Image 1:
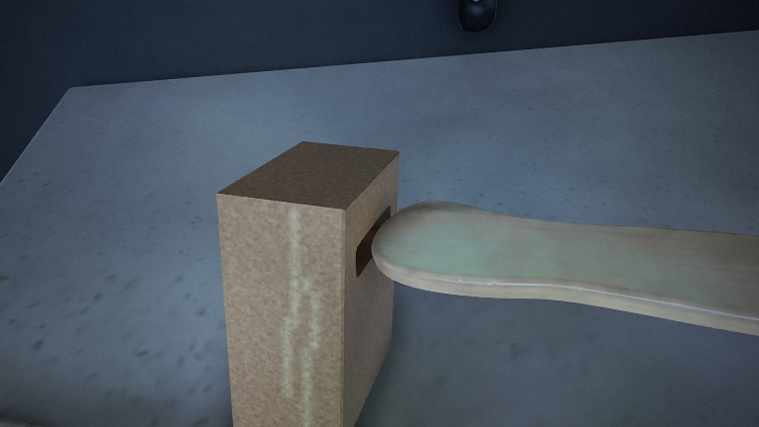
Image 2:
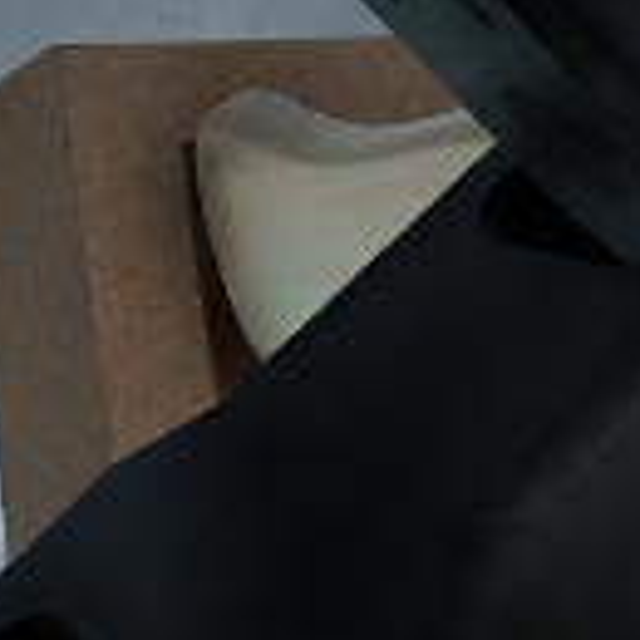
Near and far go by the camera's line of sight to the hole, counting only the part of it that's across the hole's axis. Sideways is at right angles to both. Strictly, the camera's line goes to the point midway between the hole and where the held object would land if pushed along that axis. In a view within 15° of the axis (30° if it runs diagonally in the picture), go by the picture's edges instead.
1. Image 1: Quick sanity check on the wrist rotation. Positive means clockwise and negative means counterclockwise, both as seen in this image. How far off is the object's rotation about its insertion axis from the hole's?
-15°

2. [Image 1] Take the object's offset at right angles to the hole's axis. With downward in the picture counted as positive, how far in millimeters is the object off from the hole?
-1.2 mm

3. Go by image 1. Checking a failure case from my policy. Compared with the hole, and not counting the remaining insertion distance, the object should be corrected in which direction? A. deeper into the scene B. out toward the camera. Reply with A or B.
B

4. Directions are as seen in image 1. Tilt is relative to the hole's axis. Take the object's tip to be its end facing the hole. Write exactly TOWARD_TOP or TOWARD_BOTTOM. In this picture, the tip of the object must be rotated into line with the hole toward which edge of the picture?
TOWARD_TOP

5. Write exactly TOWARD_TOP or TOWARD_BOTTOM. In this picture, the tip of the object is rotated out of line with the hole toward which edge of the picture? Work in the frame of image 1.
TOWARD_BOTTOM

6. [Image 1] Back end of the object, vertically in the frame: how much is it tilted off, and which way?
2°, up

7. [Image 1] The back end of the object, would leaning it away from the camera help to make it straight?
Yes
